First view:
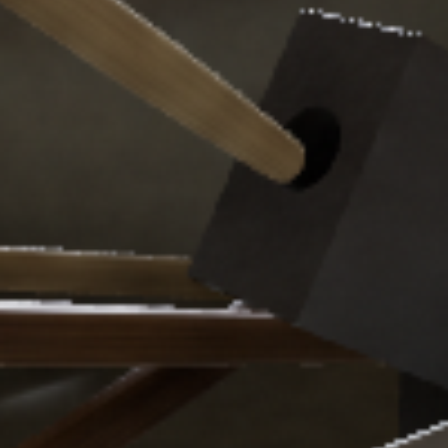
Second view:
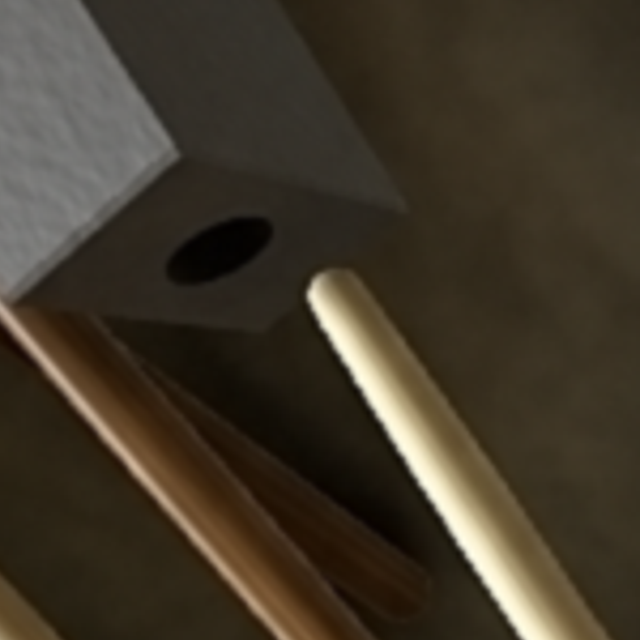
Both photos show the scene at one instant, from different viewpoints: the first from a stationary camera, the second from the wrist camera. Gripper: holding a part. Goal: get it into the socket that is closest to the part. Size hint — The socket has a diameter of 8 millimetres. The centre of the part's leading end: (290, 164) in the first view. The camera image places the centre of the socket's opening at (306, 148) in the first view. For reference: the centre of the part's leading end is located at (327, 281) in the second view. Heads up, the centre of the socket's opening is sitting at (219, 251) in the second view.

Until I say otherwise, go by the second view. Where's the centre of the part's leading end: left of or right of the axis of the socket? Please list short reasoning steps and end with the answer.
Leading end at (327, 281), socket at (219, 251)
Gap along the axis ≈ 4.9 mm
Pushed straight in, it lands at (285, 216)
Its miss has a component of 74.3 px right
Scale that way ≈ 14.64 px/mm
Offset = 74.3 / 14.64 = 5.1 mm
So: Right
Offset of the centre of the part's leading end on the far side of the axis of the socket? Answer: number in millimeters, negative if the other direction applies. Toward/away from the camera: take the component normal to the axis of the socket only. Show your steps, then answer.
The second view: leading end at (327, 281), socket at (219, 251)
The first view: leading end at (290, 164), socket at (306, 148)
Let g be the gap along the axis, d the offset away from the second view's camera, and s the offset to the right in the second view
s ≈ 5.1 mm
In the second view it looks 4.5 mm out along the axis: 0.93 g + 0.37 d - 0.01 s = 4.5
In the first view it looks 1.8 mm across the axis (down is positive): 0.94 d + 0.33 s = 1.8
Solving: g = 4.8 mm, d = 0.1 mm
So: 0.1
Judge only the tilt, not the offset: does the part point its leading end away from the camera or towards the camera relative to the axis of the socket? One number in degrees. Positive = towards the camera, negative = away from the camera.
-7
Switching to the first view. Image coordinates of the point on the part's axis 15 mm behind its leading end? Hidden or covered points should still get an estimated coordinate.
(177, 84)
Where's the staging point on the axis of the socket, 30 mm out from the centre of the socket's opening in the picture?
(44, 11)
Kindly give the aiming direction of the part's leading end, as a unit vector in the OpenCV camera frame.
[0.57, 0.41, 0.71]
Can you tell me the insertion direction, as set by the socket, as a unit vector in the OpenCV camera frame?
[0.66, 0.33, 0.68]
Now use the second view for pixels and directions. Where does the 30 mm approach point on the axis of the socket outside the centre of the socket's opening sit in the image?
(470, 632)
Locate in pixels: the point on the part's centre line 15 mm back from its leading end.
(449, 465)
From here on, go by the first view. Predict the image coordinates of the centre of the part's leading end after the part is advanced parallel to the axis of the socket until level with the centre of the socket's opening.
(328, 184)
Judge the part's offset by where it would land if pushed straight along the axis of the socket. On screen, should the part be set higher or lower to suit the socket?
higher
